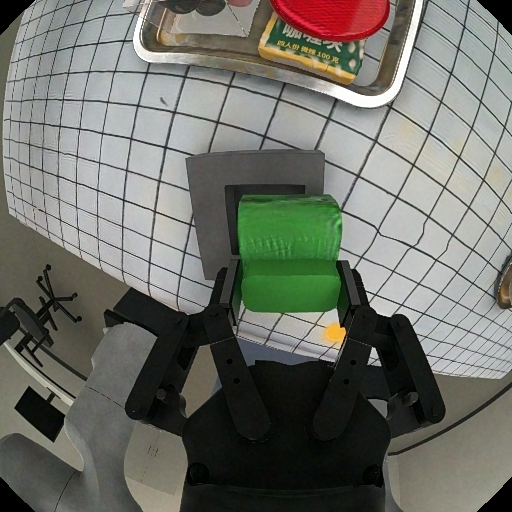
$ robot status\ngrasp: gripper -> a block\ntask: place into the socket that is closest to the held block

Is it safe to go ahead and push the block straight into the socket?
Not yet. Tilt the block's back end 4 degrees left, pivoting on its leading end. Move the block 18.4 mm left and 4.1 mm farther from the camera. Then guide it straight in.
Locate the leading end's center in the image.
(286, 234)
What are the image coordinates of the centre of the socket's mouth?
(265, 222)
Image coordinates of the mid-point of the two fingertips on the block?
(289, 272)
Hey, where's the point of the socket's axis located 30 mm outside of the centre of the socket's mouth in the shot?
(261, 237)
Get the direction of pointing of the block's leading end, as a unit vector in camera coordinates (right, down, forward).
[0.08, -0.49, 0.87]
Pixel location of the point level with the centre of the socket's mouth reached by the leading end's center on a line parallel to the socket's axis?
(287, 222)
